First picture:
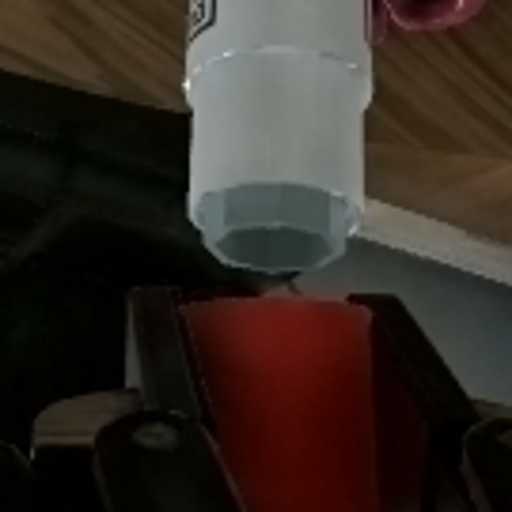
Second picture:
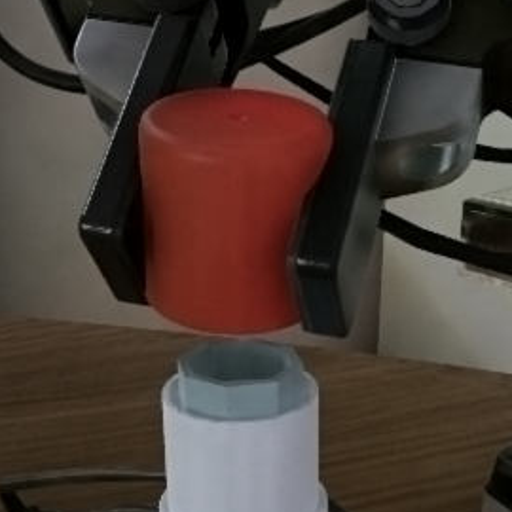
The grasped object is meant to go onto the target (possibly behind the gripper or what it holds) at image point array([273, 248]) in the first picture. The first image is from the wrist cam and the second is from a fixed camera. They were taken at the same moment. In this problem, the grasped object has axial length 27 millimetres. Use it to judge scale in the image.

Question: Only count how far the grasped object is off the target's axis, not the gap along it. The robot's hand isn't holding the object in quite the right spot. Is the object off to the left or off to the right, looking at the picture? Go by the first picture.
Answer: It's off to the left.

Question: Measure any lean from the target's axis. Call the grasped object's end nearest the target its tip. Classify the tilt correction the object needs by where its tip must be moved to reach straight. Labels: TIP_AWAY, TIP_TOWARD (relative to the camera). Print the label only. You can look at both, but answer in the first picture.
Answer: TIP_AWAY

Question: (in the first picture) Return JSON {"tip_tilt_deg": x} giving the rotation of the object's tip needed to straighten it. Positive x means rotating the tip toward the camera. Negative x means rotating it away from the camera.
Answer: {"tip_tilt_deg": -10}

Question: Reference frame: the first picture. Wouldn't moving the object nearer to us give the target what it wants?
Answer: No

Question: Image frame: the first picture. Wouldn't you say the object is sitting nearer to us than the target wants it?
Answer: Yes

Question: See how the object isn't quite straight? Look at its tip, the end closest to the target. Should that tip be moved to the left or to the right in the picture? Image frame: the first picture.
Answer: Right

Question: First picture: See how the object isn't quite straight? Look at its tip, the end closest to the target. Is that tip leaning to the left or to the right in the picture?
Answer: Left
